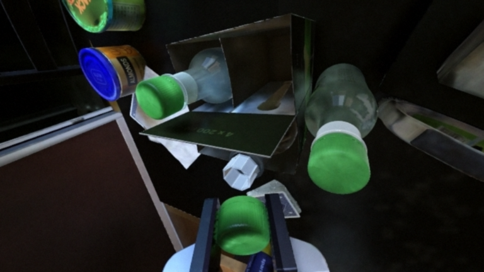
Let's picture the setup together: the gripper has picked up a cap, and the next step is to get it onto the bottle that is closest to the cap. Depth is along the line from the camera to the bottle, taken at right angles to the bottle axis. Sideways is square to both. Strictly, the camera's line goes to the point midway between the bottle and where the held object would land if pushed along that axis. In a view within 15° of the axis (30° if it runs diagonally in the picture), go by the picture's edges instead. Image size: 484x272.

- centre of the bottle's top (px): [236, 178]
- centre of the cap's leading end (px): [242, 211]
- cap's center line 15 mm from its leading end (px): [243, 238]
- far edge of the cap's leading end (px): [235, 224]
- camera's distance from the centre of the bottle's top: 11.6 cm
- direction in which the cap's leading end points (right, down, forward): [-0.01, -0.51, 0.86]
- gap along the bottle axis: 16.8 mm
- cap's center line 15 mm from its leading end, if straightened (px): [229, 235]
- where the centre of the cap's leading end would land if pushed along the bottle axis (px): [254, 189]

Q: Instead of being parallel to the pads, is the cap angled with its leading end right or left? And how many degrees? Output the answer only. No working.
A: 0 degrees

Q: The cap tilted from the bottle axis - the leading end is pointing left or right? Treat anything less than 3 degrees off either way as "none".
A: left

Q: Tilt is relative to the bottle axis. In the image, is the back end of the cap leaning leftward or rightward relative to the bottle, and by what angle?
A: Rightward, 24°

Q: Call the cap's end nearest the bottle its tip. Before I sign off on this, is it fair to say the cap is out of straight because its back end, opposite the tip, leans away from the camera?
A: No
